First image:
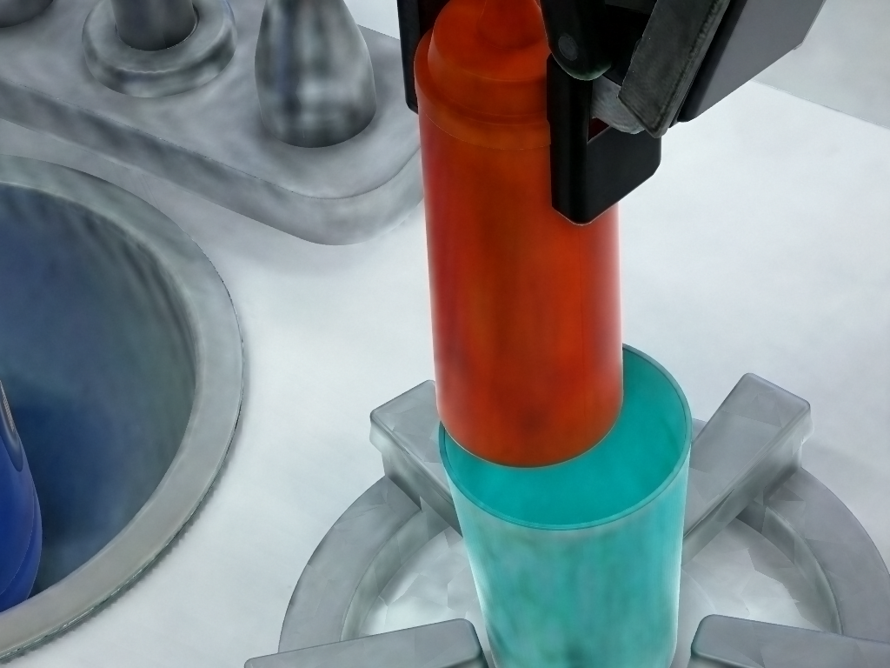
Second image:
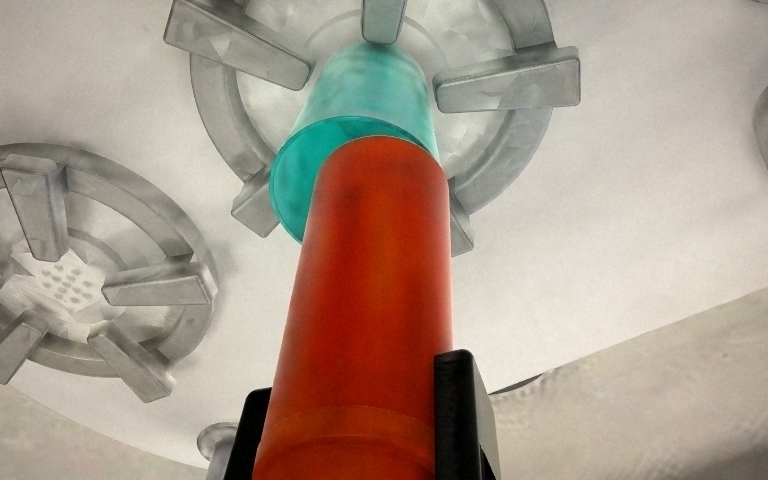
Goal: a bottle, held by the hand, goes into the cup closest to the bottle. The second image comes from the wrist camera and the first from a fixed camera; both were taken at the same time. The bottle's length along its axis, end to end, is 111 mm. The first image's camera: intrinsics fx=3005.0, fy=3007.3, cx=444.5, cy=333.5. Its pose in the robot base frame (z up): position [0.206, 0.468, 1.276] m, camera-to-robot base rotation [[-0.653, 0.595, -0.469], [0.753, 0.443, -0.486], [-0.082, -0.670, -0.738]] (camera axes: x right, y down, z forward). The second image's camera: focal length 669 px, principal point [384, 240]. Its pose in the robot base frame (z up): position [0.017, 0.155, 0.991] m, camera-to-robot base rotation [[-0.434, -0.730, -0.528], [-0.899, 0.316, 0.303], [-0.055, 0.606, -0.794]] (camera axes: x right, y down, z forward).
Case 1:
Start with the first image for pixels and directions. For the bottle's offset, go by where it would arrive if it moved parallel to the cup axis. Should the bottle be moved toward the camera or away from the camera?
toward the camera
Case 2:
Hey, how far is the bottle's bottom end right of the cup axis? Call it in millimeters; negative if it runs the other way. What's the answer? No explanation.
-6
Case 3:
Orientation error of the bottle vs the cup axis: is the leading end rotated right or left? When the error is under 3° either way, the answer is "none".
none
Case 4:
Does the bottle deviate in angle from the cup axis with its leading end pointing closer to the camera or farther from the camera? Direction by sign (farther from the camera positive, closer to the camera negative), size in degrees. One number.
-0.3
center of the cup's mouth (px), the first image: [564, 429]
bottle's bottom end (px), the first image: [530, 400]
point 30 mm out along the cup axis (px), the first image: [556, 323]
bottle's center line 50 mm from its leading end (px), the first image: [517, 216]
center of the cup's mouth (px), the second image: [356, 196]
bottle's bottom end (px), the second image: [381, 192]
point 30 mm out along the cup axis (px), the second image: [345, 266]
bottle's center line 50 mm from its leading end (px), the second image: [367, 326]
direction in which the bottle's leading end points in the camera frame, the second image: [0.06, -0.62, 0.78]
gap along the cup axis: 3 mm
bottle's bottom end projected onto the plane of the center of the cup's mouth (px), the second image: [382, 185]
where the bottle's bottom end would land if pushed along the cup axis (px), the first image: [531, 411]
